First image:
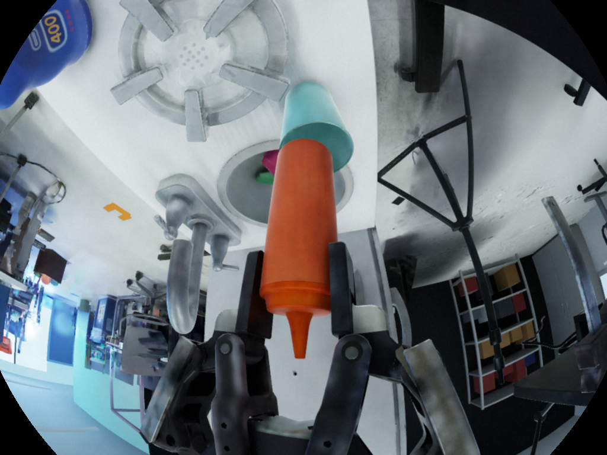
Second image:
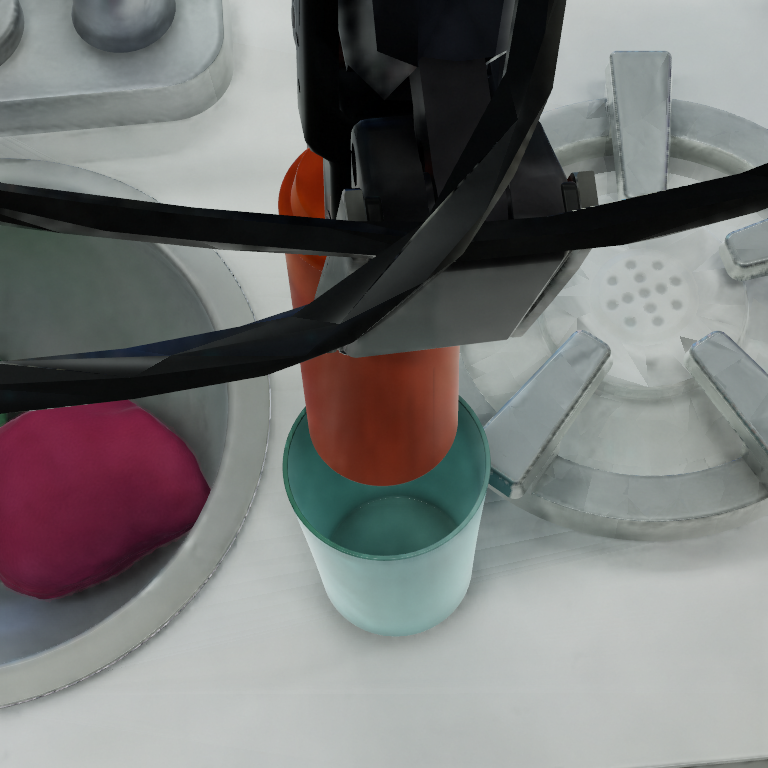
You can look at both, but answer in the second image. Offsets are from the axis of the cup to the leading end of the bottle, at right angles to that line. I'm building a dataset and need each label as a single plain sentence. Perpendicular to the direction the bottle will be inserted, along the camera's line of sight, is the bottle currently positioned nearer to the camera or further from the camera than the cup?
It is positioned further from the camera.
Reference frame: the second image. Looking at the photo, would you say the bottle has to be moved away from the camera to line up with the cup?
No
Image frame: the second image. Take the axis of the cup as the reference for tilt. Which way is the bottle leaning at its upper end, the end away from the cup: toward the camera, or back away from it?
Back away from it
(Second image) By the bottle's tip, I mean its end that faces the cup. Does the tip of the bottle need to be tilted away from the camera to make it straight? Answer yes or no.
yes
